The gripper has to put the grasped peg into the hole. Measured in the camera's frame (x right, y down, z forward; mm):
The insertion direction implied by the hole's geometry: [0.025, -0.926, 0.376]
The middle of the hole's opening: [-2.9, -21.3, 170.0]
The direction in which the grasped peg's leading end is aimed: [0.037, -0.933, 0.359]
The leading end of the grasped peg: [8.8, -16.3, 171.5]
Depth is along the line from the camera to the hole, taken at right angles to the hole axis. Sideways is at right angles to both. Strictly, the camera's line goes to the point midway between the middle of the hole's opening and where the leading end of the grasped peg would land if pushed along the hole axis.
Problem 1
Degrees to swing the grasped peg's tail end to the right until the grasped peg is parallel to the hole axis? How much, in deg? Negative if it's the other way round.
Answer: 1
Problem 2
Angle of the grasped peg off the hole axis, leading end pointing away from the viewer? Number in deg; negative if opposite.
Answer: -1
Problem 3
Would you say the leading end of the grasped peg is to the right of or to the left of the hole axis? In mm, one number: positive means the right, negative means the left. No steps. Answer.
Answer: 12
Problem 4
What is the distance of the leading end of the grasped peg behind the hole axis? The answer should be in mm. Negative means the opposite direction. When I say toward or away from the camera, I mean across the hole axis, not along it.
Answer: 3
